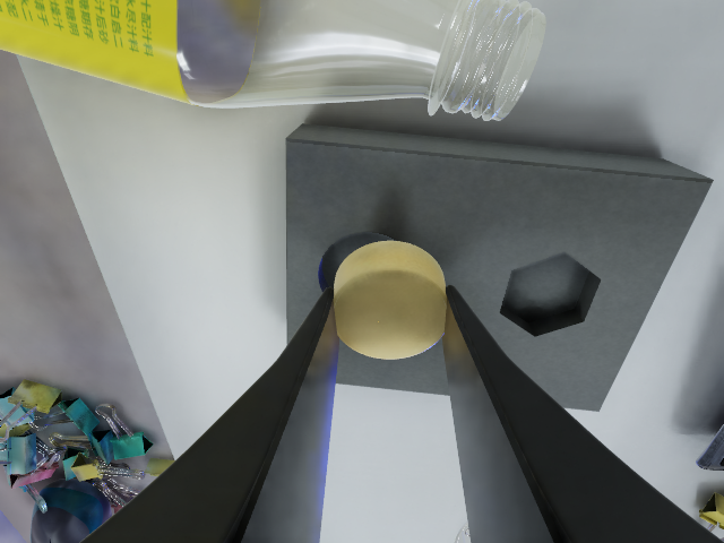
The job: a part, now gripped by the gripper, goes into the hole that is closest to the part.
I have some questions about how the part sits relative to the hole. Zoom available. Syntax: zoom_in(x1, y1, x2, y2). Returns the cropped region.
zoom_in(280, 150, 540, 410)
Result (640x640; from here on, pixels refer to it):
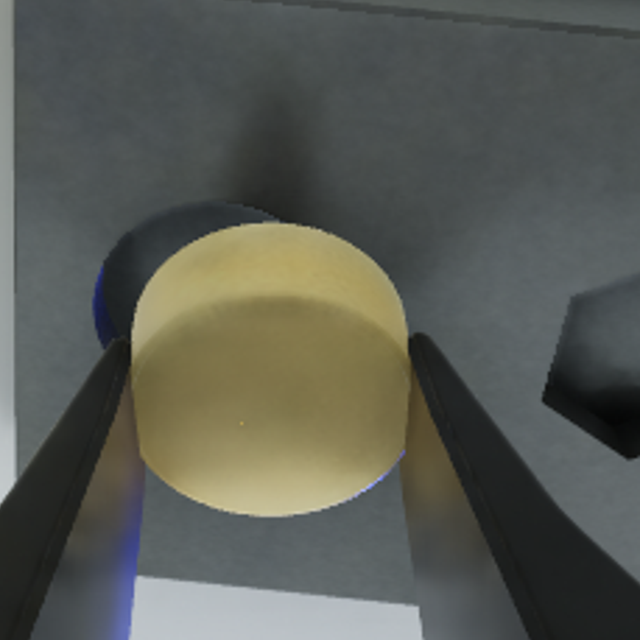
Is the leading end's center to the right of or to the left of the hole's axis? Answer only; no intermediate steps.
right
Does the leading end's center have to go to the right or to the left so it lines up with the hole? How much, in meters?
left, 0.0069 m
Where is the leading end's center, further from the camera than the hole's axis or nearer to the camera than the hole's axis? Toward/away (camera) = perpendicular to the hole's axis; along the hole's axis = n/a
nearer
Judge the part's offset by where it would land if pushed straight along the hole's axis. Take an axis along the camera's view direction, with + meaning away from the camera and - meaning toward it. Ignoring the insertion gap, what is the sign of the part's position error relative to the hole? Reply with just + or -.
-
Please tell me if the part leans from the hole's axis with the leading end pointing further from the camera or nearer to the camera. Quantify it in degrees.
nearer, 7°
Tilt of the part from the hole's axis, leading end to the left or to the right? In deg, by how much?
left, 1°
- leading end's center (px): (268, 337)
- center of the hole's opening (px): (215, 315)
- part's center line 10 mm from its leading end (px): (269, 393)
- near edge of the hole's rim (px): (220, 202)
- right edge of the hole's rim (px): (338, 323)
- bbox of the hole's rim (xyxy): [93, 202, 338, 416]
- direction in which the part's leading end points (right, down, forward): [0.04, -0.58, 0.82]
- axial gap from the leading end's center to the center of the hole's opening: 0.0167 m
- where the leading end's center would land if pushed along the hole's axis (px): (269, 273)
